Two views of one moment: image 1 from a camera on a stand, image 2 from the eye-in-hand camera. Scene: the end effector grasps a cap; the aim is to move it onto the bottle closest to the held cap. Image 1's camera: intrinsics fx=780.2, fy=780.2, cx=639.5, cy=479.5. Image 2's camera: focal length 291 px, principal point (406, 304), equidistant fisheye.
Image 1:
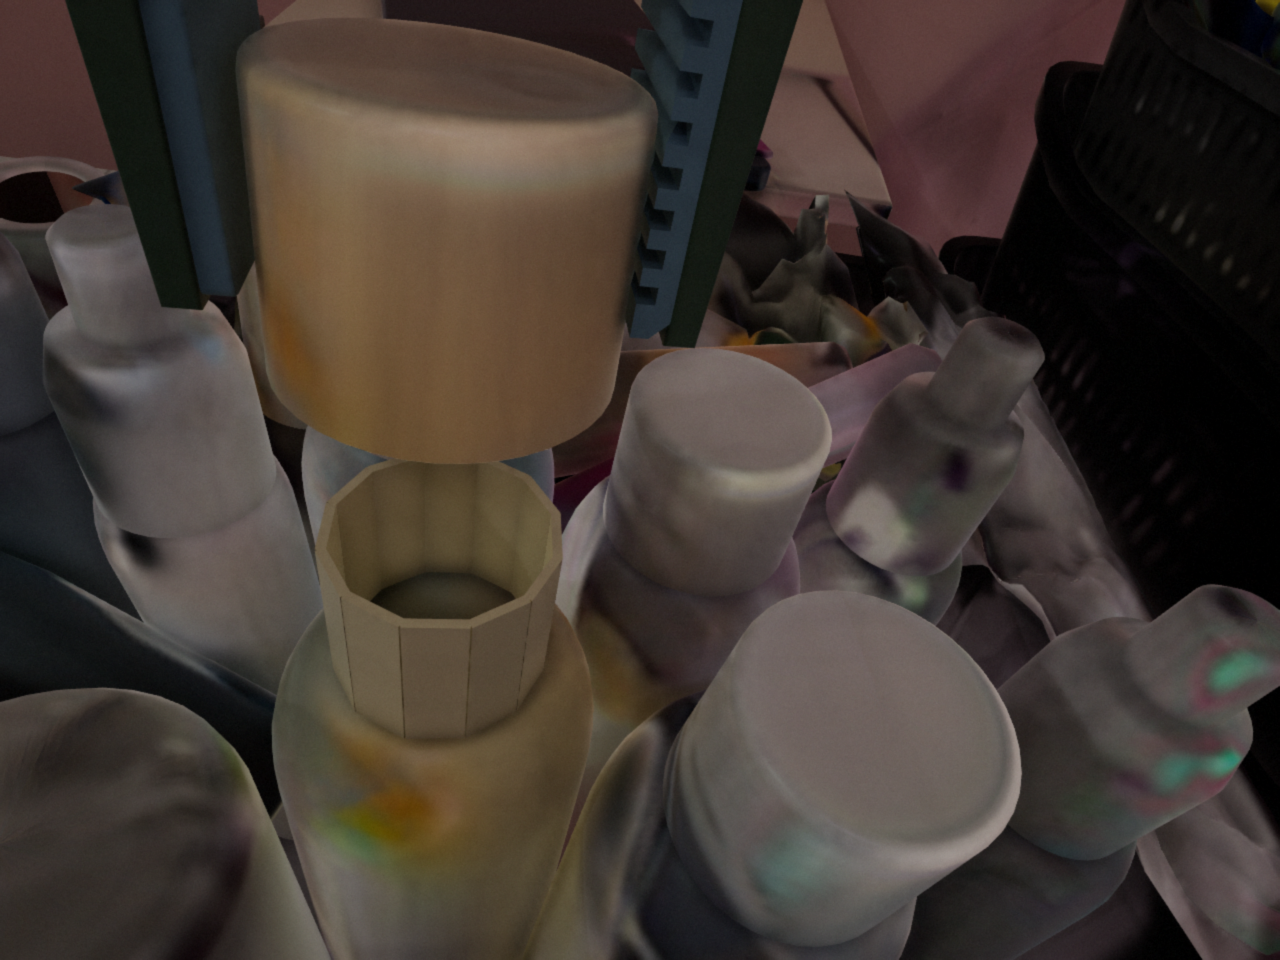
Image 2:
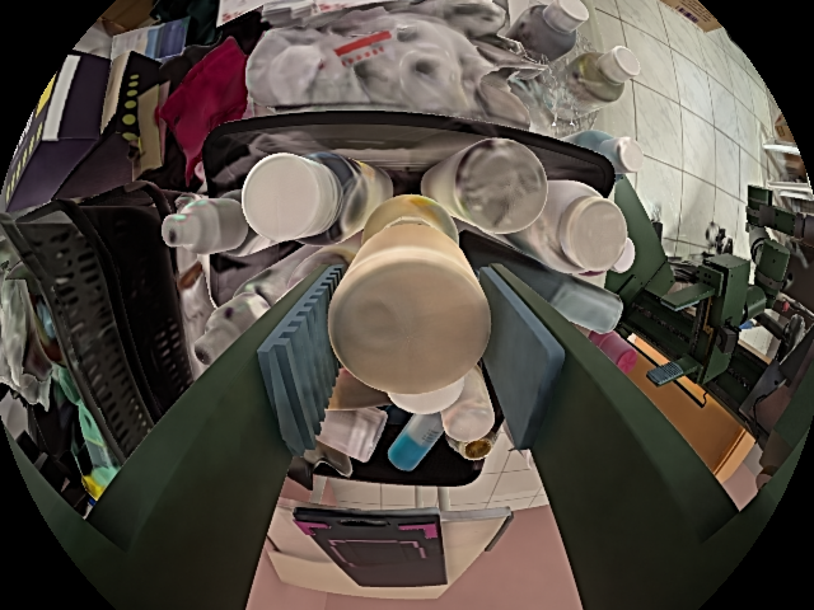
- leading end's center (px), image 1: (449, 363)
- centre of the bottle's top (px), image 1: (444, 530)
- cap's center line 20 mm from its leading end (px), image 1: (452, 196)
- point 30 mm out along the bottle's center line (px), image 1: (447, 354)
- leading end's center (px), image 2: (410, 283)
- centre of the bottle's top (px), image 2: (410, 260)
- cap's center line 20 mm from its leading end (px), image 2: (411, 311)
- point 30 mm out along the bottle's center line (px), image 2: (411, 279)
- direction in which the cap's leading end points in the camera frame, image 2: [0.00, -0.43, 0.90]
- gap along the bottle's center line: 27.2 mm
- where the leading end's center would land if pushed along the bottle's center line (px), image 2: (410, 265)
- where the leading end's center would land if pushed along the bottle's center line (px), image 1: (446, 518)
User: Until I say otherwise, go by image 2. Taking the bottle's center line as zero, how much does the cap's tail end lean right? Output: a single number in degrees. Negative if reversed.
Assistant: 0
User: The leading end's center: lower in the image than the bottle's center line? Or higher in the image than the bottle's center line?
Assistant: lower
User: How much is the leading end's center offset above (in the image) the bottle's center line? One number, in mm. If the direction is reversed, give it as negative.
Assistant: -2.1
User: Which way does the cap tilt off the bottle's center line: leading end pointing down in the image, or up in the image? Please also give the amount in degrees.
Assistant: 5° up
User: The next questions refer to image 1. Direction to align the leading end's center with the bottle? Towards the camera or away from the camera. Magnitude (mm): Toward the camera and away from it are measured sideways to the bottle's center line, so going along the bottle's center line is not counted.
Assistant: 2.1 mm towards
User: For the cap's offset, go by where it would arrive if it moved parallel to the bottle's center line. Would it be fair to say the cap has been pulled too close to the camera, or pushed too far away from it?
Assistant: pushed
